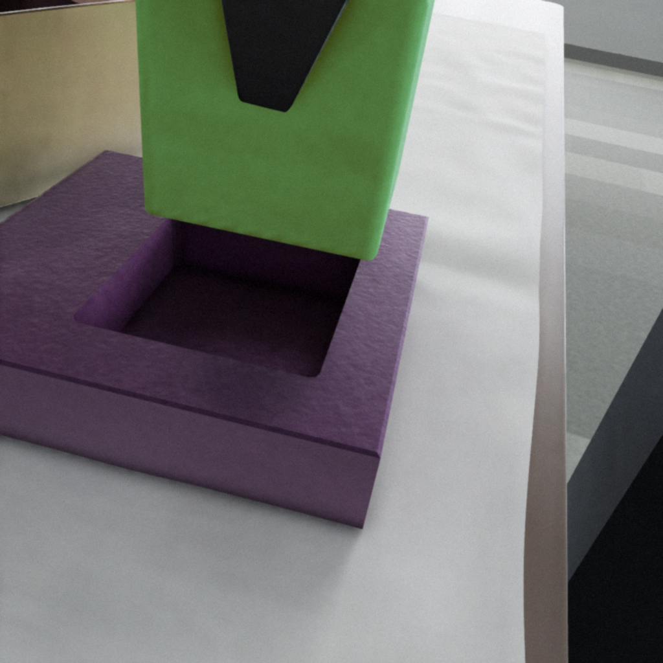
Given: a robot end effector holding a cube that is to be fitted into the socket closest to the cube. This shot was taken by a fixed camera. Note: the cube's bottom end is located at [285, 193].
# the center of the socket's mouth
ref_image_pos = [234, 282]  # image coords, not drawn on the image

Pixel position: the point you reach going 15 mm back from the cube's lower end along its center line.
[290, 142]

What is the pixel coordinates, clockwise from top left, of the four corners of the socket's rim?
[173, 211], [363, 252], [317, 379], [68, 320]

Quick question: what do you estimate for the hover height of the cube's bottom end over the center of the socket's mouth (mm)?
16.4

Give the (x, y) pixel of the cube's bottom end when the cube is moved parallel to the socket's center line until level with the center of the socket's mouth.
[281, 243]

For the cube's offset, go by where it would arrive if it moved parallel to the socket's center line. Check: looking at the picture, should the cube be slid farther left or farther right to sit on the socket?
Farther left

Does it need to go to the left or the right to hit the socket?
left

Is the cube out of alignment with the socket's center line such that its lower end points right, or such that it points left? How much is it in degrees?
1° left

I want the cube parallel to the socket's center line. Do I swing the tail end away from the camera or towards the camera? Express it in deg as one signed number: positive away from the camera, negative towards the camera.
-1

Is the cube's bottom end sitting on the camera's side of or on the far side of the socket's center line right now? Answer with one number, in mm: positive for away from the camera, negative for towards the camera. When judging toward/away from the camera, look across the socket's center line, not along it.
22.8

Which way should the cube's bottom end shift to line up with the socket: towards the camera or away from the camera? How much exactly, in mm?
22.8 mm towards

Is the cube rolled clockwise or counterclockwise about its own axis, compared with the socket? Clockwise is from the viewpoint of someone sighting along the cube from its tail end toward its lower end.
counterclockwise

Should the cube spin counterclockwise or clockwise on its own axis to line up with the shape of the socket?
clockwise
